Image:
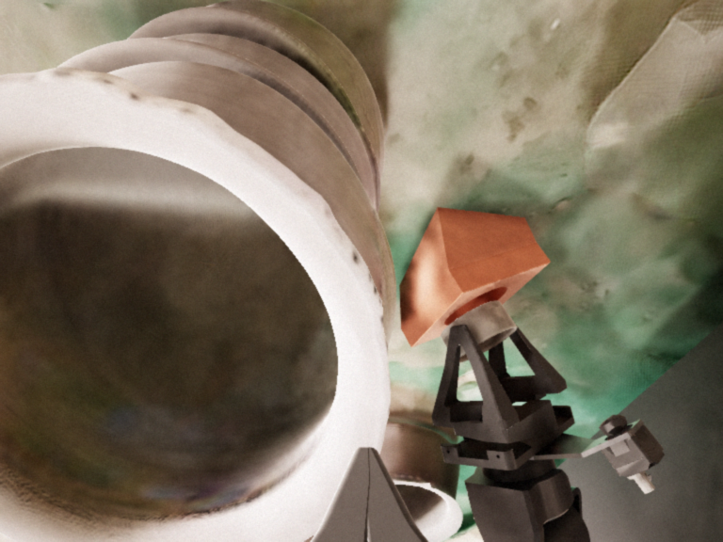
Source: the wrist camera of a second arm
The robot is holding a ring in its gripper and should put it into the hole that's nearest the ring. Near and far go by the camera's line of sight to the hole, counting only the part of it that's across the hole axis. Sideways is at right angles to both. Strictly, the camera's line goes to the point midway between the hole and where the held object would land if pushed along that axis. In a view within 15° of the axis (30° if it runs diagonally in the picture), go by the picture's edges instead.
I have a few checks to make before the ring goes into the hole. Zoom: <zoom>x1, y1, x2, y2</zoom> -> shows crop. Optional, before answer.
<zoom>390, 240, 540, 390</zoom>
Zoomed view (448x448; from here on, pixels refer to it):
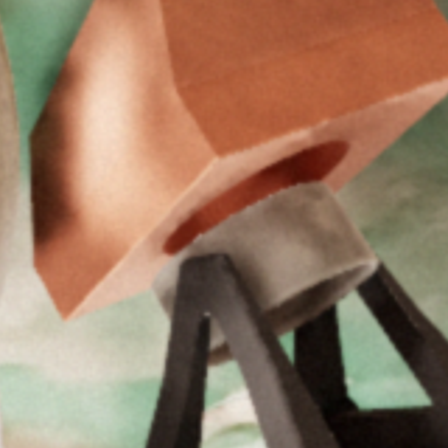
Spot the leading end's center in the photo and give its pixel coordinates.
(238, 237)
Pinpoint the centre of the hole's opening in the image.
(255, 199)
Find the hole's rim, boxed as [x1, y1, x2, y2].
[162, 140, 349, 255]
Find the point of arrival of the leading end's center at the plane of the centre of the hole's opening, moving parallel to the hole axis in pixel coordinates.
(221, 210)
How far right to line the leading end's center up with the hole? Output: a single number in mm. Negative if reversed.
9.9
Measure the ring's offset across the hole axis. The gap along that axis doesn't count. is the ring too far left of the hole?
yes
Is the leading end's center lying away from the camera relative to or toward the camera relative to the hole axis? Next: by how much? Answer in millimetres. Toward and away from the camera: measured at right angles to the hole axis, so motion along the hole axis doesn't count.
Can't tell exactly from this view: somewhere between 18.0 mm toward and 1.0 mm toward. A closer look or another angle would help.
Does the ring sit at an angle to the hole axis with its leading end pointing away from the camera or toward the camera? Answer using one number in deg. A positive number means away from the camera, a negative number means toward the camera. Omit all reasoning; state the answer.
1
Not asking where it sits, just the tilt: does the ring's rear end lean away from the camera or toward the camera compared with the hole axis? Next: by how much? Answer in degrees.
1° toward
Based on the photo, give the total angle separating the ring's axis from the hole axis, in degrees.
1
